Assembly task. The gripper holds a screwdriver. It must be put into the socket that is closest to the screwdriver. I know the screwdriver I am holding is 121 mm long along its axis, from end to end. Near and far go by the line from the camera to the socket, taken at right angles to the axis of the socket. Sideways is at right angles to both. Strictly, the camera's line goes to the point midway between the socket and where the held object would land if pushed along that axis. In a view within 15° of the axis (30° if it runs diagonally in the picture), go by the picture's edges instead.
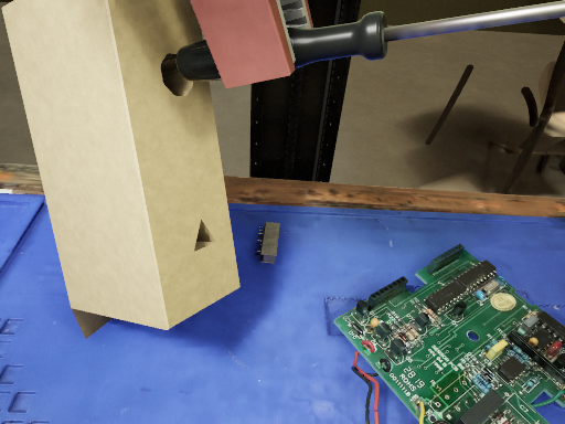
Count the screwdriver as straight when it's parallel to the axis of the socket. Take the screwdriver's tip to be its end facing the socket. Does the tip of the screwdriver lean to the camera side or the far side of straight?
It leans to the camera side, by 8°.
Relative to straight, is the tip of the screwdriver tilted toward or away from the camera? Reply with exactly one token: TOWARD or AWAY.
TOWARD
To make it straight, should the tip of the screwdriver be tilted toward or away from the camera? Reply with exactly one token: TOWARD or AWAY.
AWAY
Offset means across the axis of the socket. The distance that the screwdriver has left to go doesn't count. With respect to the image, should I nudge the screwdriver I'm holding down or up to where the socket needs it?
down
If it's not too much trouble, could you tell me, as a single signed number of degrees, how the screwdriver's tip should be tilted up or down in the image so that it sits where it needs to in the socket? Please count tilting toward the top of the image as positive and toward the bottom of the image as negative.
-6°
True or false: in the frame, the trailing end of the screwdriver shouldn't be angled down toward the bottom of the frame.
True
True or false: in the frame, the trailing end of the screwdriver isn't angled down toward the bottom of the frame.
False
